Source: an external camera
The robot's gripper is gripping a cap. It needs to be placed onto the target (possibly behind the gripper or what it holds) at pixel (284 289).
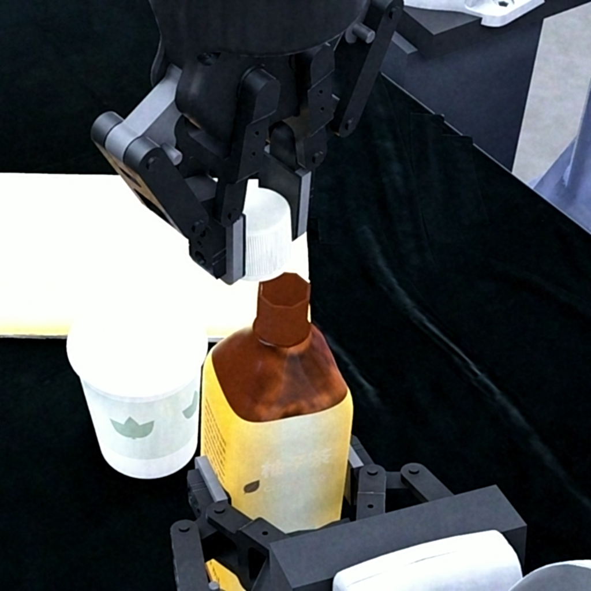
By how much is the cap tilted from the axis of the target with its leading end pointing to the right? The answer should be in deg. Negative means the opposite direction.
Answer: 5
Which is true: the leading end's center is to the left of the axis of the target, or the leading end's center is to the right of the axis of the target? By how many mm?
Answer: Left, 12 mm
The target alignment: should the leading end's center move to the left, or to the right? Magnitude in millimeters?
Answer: Right, 12 mm
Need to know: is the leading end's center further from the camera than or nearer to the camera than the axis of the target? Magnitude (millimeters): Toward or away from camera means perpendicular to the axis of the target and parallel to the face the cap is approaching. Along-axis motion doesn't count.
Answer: Nearer, 3 mm
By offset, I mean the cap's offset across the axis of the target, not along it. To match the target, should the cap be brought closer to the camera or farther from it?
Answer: Farther
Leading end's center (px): (256,257)
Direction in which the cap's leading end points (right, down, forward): [0.03, 0.72, 0.70]
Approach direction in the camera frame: [-0.05, 0.71, 0.70]
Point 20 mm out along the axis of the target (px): (286,254)
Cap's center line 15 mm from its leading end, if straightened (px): (257,229)
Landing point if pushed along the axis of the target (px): (254,293)
